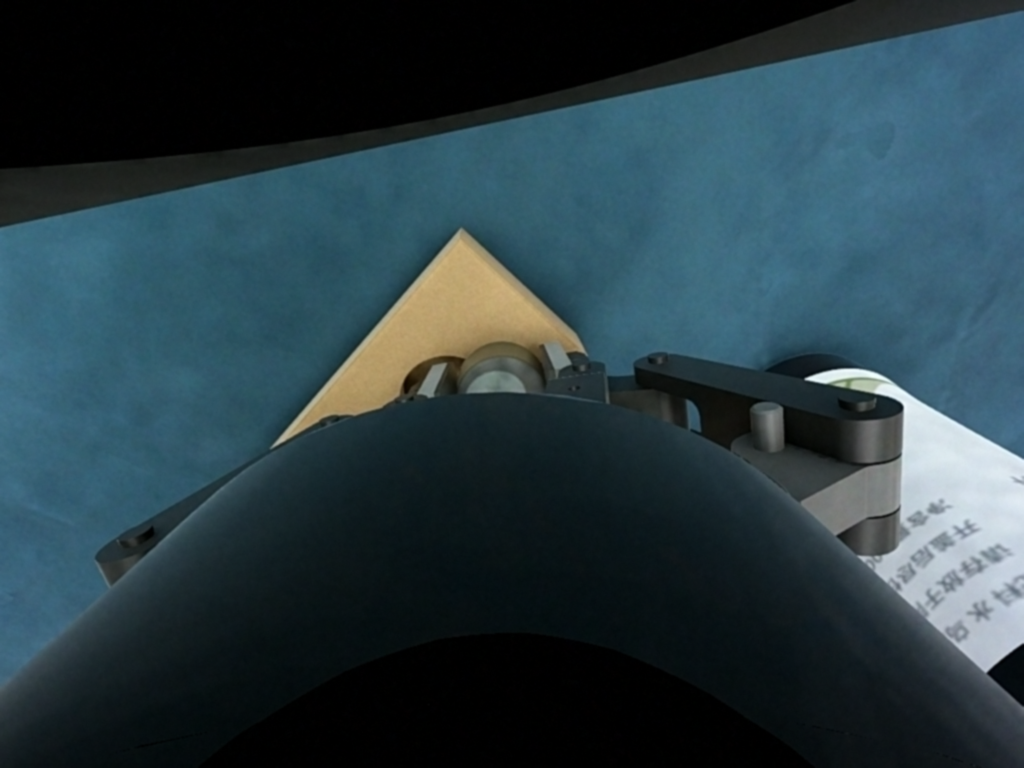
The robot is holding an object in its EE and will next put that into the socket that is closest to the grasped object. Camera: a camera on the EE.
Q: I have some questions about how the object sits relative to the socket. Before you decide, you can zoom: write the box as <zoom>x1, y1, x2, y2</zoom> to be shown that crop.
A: <zoom>330, 170, 720, 560</zoom>
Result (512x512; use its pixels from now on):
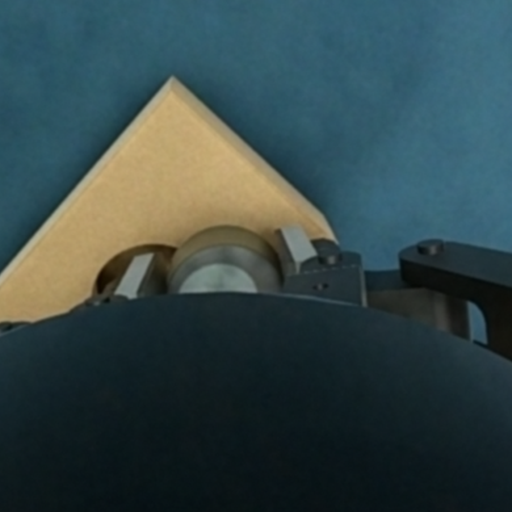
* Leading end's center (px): (226, 281)
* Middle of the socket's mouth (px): (155, 302)
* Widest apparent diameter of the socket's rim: 128 px
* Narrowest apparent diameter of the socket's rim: 113 px
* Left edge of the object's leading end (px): (167, 280)
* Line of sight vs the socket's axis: 27.4 deg
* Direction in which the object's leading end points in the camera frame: [-0.03, -0.30, 0.95]
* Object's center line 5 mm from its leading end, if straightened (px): (226, 290)
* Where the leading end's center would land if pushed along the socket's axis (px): (225, 273)
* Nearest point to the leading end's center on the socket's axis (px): (154, 311)
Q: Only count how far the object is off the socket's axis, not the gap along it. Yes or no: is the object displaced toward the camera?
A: Yes
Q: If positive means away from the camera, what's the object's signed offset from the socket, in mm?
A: -8.9 mm
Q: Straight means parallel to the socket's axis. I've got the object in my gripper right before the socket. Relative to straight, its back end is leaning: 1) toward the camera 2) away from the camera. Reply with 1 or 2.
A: 1
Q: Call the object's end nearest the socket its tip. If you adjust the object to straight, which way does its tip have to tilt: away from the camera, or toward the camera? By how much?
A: Toward the camera, 8.1 degrees
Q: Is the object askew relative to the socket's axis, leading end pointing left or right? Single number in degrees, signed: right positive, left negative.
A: 2.3
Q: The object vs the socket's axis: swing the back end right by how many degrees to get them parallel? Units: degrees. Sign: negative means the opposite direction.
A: 2.3
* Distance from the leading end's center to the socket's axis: 20.8 mm
